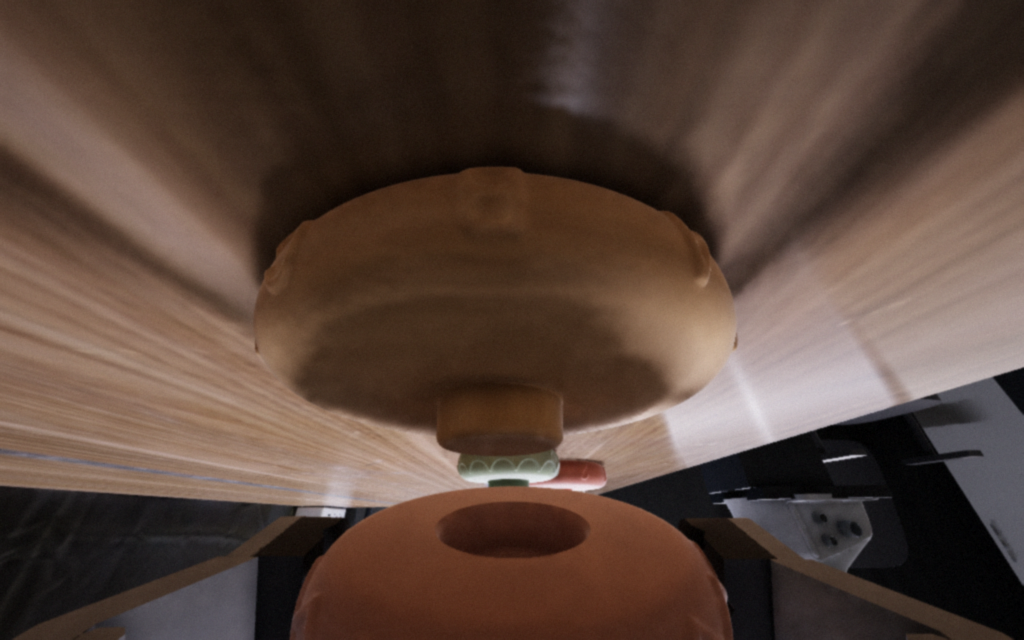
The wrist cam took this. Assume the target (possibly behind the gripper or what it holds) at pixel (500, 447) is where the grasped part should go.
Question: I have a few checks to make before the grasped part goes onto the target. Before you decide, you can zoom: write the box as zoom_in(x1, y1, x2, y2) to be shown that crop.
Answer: zoom_in(230, 120, 750, 640)
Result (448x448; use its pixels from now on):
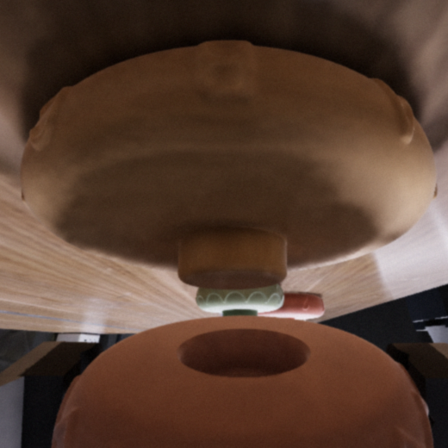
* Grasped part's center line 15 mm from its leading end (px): (243, 419)
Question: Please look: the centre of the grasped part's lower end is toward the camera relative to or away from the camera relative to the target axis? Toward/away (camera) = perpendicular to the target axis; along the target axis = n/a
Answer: Away
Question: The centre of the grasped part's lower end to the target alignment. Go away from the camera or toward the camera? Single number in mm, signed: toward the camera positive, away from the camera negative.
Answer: 11.4
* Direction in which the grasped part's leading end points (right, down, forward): [0.00, -0.97, 0.24]
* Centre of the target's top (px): (232, 281)
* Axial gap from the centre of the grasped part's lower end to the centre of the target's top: 13.4 mm
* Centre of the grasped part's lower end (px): (243, 347)
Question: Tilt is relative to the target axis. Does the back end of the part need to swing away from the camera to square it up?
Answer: No
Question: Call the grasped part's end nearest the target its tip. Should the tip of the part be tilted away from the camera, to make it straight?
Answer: Yes
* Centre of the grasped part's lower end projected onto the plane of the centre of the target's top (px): (242, 289)
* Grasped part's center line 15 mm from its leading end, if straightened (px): (244, 428)
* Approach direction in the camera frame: [-0.01, -0.86, 0.52]
